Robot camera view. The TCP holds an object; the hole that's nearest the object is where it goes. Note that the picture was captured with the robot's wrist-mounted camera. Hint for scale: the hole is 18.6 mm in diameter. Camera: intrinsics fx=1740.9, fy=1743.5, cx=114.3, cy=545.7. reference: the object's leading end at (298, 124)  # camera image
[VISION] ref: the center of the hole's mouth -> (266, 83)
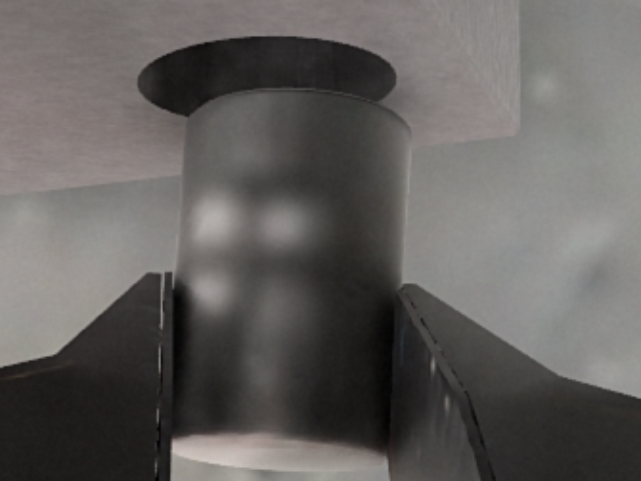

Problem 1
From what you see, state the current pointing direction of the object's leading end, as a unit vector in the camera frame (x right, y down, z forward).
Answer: [0.08, -0.99, 0.08]
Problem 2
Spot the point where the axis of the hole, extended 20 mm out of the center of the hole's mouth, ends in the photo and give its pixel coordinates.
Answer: (264, 357)
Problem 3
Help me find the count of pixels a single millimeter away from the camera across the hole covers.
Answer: 4.7
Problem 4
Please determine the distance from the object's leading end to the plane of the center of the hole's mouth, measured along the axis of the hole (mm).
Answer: 1.2 mm
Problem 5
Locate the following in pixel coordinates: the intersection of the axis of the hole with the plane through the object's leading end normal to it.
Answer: (266, 100)
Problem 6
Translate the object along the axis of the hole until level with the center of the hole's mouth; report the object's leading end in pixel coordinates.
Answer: (298, 108)
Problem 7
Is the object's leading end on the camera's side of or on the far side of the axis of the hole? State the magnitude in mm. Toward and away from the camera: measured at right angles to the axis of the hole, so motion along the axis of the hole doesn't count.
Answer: far side, 5.6 mm
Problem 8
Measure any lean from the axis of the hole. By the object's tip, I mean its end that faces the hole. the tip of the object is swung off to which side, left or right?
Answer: right
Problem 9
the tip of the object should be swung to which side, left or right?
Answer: left
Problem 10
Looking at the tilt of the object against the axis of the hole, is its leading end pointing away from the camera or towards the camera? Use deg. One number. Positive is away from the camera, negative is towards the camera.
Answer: 1
